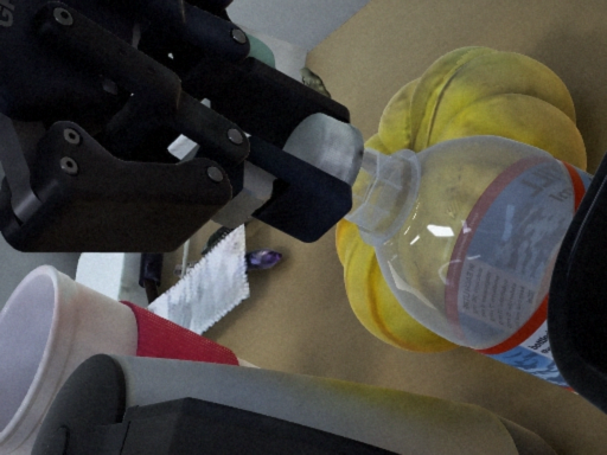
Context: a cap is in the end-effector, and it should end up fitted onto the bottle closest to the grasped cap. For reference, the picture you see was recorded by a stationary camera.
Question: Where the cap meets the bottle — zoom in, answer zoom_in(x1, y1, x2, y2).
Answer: zoom_in(230, 130, 400, 300)
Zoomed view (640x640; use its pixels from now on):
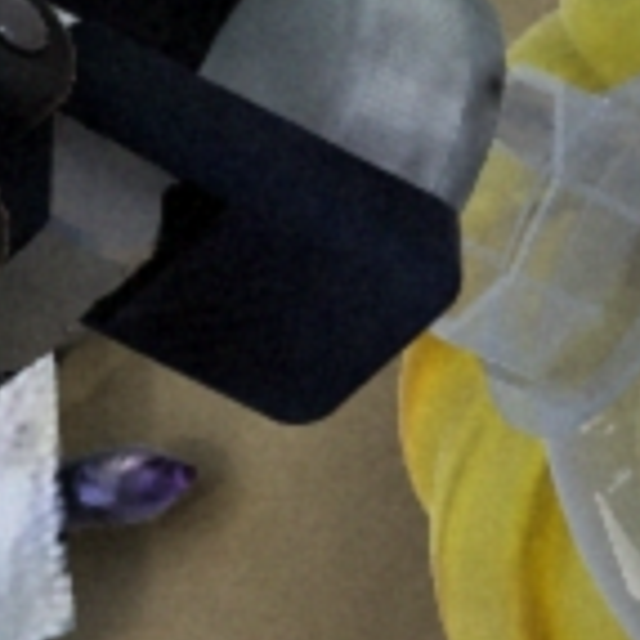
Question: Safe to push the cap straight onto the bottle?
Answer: Yes. It's lined up and straight, so push it straight on.
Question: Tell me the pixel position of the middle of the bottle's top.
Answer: (482, 199)
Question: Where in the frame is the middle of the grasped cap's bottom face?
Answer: (395, 157)
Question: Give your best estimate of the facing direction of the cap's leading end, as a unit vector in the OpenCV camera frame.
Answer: [0.82, 0.37, 0.44]
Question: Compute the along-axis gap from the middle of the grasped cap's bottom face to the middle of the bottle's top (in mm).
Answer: 7.9 mm
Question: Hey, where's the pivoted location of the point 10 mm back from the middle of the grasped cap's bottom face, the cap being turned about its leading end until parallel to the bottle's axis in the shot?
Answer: (287, 108)
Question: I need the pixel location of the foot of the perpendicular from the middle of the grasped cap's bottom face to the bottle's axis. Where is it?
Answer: (398, 161)
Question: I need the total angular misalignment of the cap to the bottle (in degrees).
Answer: 2 degrees
